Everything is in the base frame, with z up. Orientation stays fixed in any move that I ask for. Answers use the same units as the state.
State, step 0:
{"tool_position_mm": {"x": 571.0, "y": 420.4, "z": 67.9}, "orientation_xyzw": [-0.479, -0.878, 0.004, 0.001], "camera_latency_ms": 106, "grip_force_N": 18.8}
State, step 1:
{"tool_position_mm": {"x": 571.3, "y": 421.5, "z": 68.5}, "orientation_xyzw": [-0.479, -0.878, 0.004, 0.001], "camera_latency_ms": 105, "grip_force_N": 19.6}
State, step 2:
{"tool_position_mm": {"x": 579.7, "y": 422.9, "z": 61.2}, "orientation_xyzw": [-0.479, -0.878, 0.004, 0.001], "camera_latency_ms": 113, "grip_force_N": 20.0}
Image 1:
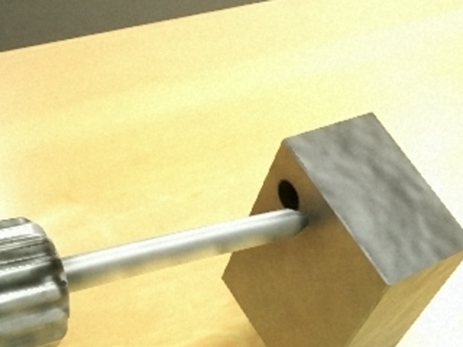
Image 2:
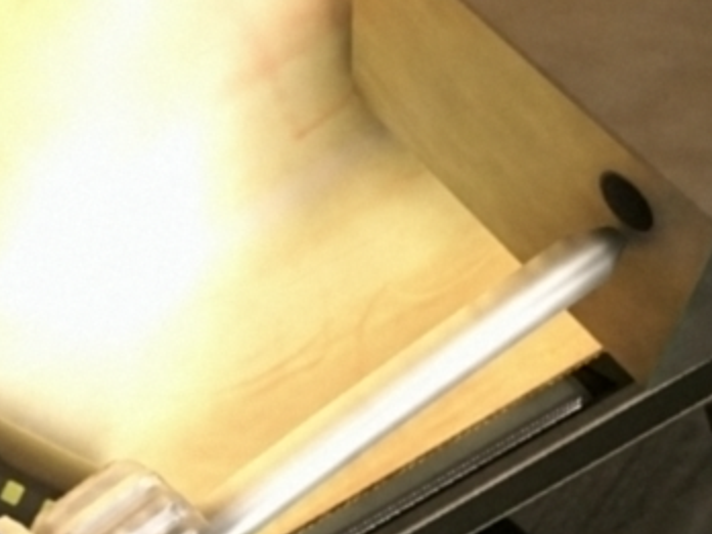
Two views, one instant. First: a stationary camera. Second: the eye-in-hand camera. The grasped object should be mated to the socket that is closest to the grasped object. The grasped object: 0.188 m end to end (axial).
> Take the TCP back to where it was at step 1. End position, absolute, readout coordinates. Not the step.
{"x": 571.3, "y": 421.5, "z": 68.5}
